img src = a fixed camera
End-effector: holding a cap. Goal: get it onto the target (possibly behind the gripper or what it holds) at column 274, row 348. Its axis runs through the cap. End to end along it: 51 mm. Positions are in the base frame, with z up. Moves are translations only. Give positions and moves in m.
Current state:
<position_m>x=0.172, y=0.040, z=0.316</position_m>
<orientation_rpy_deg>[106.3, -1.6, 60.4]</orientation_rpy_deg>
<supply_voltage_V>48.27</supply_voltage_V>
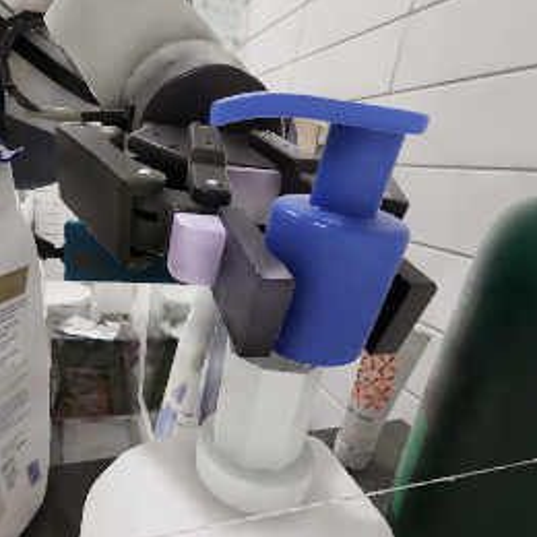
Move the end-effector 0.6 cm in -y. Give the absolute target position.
x=0.172, y=0.034, z=0.316

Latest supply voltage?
48.27 V
